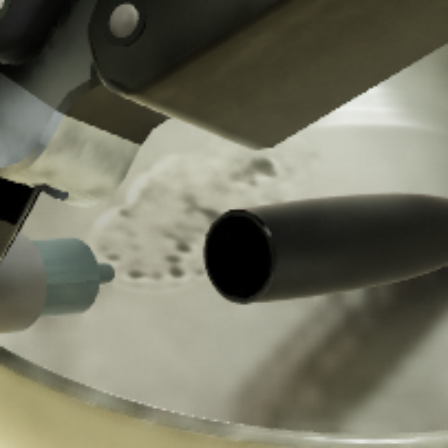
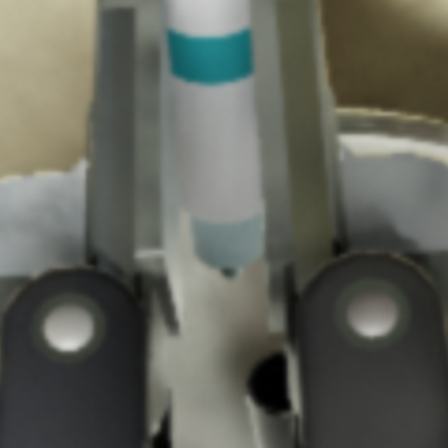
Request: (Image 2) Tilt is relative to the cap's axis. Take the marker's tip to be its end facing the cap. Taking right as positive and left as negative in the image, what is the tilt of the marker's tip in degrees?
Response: -5°
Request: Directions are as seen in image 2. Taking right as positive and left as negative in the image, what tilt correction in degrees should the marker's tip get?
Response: 5°
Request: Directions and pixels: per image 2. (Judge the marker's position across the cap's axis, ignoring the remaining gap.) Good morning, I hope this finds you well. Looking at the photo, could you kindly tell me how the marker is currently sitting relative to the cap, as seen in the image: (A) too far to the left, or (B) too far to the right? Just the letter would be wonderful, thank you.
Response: A
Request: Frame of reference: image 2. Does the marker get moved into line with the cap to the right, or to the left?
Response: right
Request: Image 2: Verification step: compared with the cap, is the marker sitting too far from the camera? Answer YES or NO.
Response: NO
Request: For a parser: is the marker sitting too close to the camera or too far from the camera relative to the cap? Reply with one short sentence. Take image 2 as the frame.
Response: It is too close to the camera.
